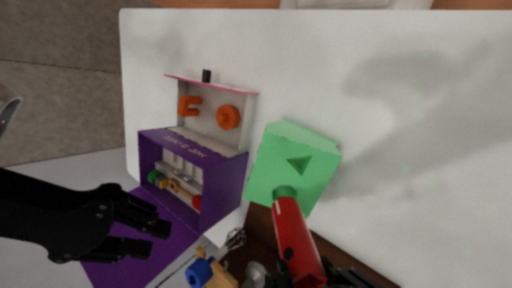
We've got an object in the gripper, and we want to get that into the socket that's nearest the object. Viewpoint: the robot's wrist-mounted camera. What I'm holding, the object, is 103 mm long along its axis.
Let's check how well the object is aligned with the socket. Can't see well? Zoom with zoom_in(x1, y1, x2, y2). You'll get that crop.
zoom_in(220, 128, 380, 288)
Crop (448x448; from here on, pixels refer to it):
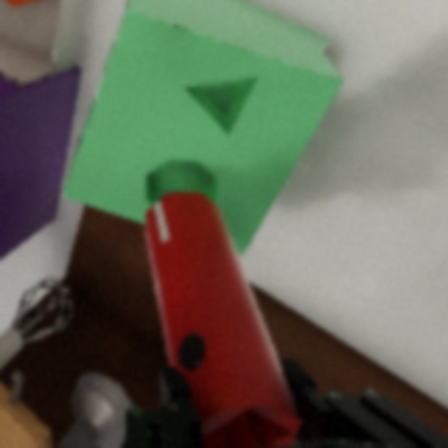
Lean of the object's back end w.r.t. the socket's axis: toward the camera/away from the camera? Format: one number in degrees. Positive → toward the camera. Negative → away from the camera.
-5
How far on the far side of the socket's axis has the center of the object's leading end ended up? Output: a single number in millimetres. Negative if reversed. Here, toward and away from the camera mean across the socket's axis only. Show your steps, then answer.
Leading end at (174, 196), socket at (181, 189)
Gap along the axis ≈ 11.6 mm
Pushed straight in, it lands at (174, 181)
Its miss has a component of 8.0 px toward the camera
Scale that way ≈ 1.6 px/mm
Offset = 8.0 / 1.6 = 5.0 mm
Answer: -5.0
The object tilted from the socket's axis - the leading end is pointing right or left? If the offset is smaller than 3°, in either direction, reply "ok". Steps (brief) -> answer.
Leading end at (174, 196)
50 mm back along its center line: (200, 286)
If it were straight, that would be at (177, 280)
The difference has a component of 23.2 px right
At about 2.55 px/mm, that's 23.2 / 2.55 = 9.1 mm
Its back end leans asin(9.1 / 50) = 10° that way, so its leading end points left
Answer: Left
